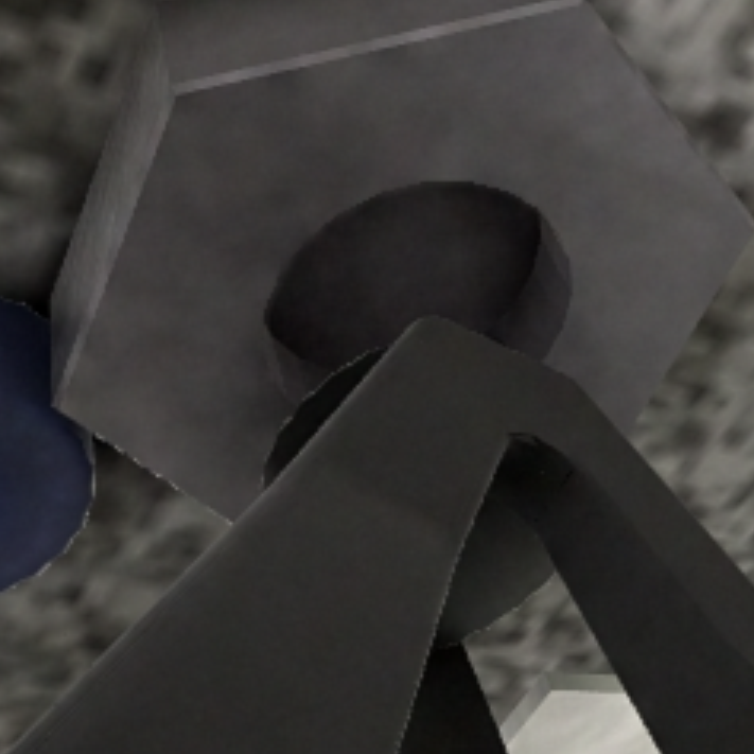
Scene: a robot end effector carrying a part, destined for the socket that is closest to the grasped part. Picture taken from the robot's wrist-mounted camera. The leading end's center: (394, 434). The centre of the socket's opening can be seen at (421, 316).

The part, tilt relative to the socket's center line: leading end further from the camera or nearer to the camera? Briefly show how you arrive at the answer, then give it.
If it were straight, the part would be seen about 48° from end-on
It's seen about 57° from end-on
Its rear end leans 57 - 48 = 9° further from the camera, so its leading end points nearer to the camera
So: Nearer
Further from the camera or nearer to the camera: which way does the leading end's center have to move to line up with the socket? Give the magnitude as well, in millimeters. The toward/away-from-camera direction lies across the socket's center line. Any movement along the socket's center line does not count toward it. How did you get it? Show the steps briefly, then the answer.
Leading end at (394, 434), socket at (421, 316)
Gap along the axis ≈ 3.6 mm
Pushed straight in, it lands at (385, 404)
Its miss has a component of 70.0 px further from the camera
Scale that way ≈ 8.55 px/mm
Offset = 70.0 / 8.55 = 8.2 mm
So: Nearer, 8.2 mm
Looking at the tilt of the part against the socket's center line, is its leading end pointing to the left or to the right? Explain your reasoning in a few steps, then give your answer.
Leading end at (394, 434)
10 mm back along its center line: (448, 530)
If it were straight, that would be at (425, 528)
The difference has a component of 21.2 px to the right
At about 12.9 px/mm, that's 21.2 / 12.9 = 1.6 mm
Its rear end leans asin(1.6 / 10) = 9° that way, so its leading end points to the left
So: Left
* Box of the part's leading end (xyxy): [255, 323, 522, 536]
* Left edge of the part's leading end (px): (259, 508)
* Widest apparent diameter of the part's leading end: 298 px
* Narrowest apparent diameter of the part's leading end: 167 px
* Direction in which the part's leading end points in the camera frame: [-0.42, -0.57, 0.71]
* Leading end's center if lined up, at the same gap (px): (432, 345)
